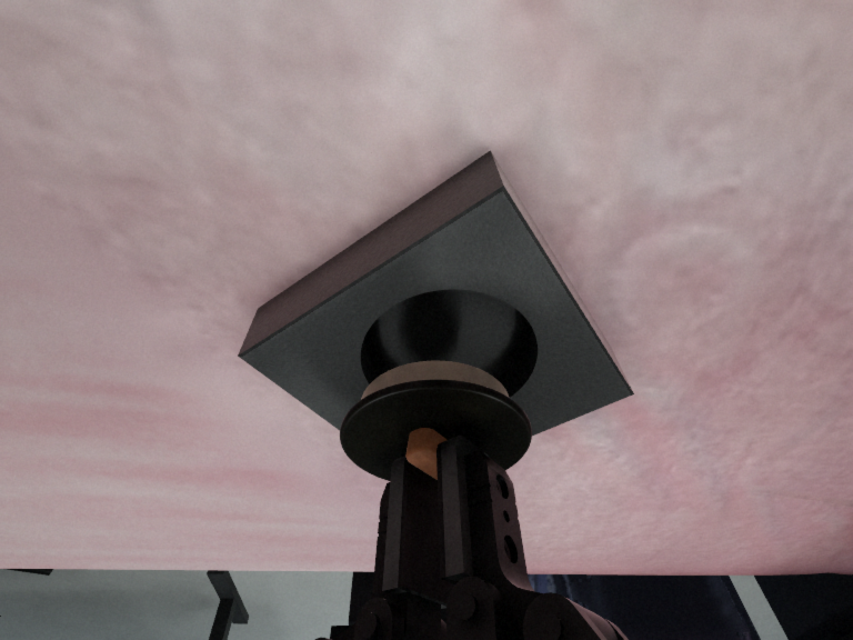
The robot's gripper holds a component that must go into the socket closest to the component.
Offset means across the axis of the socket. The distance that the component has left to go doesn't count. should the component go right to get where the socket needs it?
yes
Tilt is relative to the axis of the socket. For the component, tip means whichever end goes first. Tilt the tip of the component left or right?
Left
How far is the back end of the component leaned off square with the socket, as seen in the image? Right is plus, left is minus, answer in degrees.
-1.6°
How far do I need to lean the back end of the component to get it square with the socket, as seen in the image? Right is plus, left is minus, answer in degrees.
1.6°
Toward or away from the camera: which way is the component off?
Away from the camera
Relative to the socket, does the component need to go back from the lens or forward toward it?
Forward toward the lens, 6.5 mm.
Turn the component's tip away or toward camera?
away
